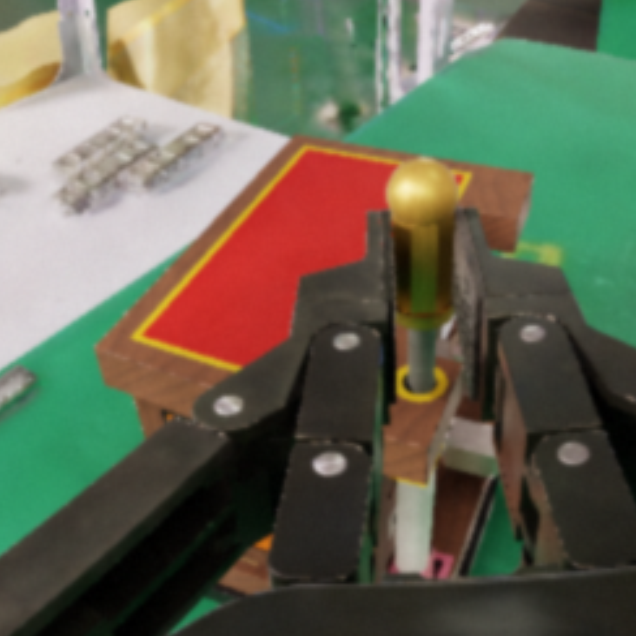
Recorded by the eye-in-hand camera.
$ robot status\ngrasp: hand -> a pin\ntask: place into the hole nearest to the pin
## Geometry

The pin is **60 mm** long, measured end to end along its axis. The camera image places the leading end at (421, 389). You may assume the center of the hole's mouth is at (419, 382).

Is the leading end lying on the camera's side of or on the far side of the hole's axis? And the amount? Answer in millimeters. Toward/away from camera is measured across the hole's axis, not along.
camera's side, 4.2 mm
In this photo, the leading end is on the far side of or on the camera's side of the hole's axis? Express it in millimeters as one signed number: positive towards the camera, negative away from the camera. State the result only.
4.2
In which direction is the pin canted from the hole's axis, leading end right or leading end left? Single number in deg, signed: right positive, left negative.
1
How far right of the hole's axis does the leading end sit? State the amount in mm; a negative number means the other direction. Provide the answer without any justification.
0.4
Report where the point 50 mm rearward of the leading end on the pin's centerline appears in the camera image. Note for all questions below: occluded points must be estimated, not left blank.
(422, 206)
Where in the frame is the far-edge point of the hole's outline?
(420, 371)
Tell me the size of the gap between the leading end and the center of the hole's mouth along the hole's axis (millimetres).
1.9 mm
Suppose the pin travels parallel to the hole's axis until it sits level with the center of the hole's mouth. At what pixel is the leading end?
(420, 394)
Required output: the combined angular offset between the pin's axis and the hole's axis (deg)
1°
